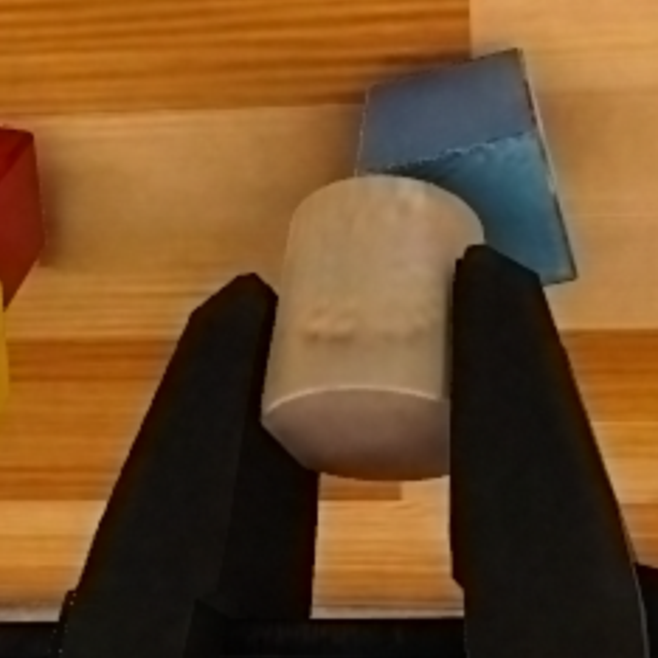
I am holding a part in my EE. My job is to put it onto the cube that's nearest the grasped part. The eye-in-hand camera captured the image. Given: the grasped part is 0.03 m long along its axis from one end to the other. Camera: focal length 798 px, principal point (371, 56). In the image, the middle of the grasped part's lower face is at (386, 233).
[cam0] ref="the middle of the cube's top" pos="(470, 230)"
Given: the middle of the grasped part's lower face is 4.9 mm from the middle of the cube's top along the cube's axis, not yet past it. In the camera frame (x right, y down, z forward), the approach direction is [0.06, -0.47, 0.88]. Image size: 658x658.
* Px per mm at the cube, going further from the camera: 4.9
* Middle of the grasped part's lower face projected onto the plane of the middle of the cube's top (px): (387, 212)
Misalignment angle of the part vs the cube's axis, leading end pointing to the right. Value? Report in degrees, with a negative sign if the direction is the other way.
1
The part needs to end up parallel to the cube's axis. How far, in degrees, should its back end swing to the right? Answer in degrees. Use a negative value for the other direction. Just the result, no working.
1
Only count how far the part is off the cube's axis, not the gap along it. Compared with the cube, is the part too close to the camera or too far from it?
Too close
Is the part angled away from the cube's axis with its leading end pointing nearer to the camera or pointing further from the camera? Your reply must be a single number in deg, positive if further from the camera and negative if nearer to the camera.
-15
